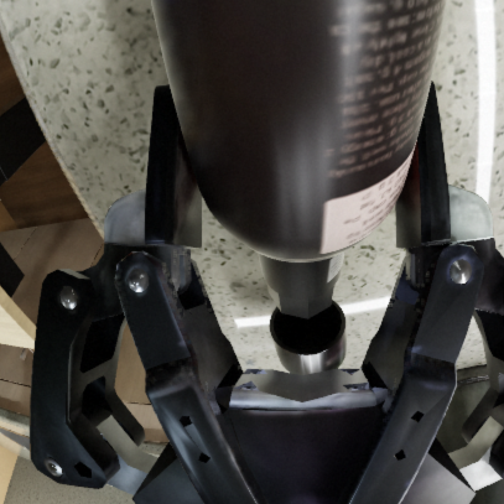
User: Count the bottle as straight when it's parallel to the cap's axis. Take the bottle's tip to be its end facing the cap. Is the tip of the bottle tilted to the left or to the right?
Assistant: The tip is tilted to the left.
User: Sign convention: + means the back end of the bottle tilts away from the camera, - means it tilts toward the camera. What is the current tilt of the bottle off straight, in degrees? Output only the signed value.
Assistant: -17
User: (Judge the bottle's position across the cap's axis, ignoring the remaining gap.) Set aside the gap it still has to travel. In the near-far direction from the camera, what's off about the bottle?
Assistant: It's too far from the camera.
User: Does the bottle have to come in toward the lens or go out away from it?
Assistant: in
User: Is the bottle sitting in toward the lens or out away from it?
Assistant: out
